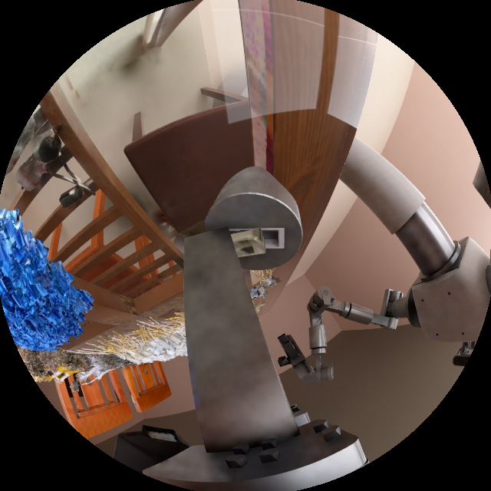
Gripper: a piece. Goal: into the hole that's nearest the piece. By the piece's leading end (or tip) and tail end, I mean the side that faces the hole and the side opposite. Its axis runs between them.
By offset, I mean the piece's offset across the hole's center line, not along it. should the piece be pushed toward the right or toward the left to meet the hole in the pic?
toward the right
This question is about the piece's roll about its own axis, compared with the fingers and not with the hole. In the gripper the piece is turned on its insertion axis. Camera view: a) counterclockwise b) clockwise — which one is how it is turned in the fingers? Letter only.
a
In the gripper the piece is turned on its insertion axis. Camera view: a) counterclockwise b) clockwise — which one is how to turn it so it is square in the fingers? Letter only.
b
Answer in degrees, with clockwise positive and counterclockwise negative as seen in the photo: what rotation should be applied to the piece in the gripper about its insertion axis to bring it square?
+10.8°
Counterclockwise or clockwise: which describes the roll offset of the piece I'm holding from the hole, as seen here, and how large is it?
Counterclockwise, 8.8°.
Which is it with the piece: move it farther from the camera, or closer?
Move it closer to the camera, 2.2 mm.
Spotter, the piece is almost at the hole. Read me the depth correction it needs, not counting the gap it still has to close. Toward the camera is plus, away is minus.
+2.2 mm
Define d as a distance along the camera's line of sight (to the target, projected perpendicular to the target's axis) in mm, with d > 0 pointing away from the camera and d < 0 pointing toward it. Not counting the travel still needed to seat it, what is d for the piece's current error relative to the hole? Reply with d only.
2.2
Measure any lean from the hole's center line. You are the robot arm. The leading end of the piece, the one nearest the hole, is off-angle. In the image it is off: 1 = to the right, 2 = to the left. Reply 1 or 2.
2
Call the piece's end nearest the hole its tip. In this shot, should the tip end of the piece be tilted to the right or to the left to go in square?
It should be tilted to the right.
